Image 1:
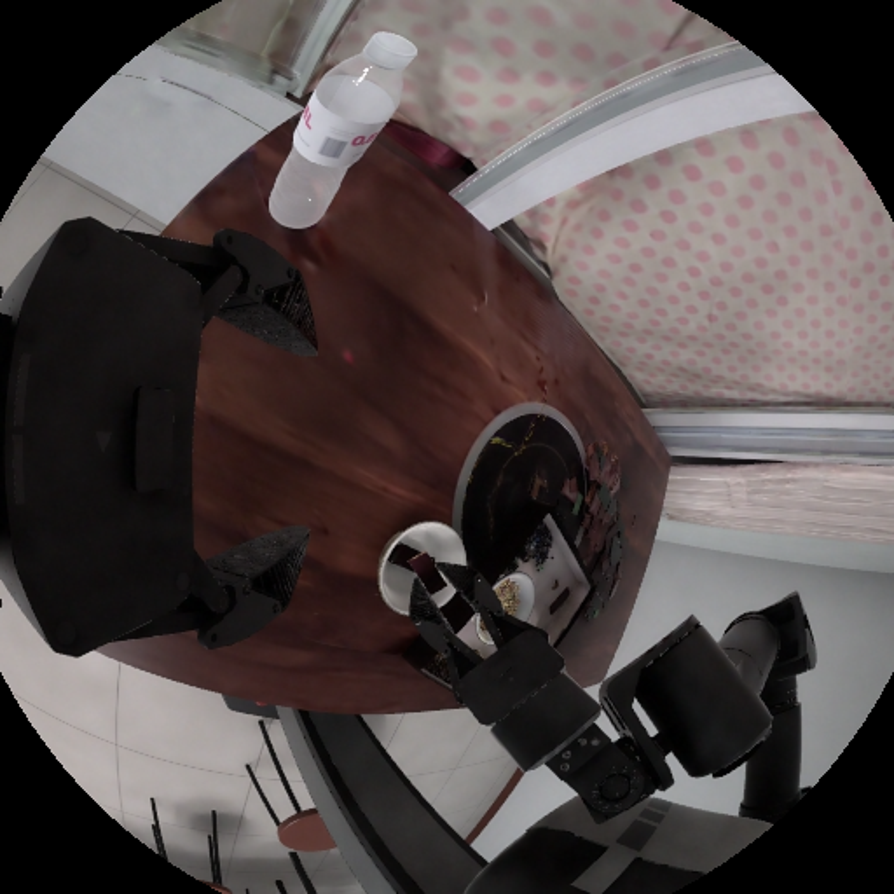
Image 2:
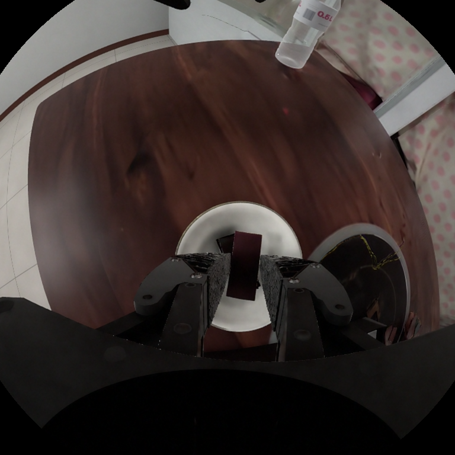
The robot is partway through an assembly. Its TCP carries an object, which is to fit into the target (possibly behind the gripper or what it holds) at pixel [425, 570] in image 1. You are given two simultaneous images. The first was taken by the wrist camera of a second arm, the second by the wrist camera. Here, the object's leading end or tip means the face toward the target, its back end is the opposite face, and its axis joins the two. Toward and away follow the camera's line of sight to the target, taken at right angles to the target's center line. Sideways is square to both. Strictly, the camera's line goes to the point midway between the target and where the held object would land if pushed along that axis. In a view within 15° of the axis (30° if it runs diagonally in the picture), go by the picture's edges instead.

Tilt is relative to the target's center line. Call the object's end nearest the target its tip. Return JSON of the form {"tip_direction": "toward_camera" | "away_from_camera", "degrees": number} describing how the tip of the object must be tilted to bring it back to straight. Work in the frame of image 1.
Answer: {"tip_direction": "toward_camera", "degrees": 8.5}

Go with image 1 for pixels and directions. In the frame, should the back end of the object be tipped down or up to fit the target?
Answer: up

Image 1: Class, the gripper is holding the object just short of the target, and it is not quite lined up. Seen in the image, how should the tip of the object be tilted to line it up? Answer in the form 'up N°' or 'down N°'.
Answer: down 12.0°

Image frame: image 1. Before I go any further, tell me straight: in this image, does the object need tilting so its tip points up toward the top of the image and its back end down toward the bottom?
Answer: No
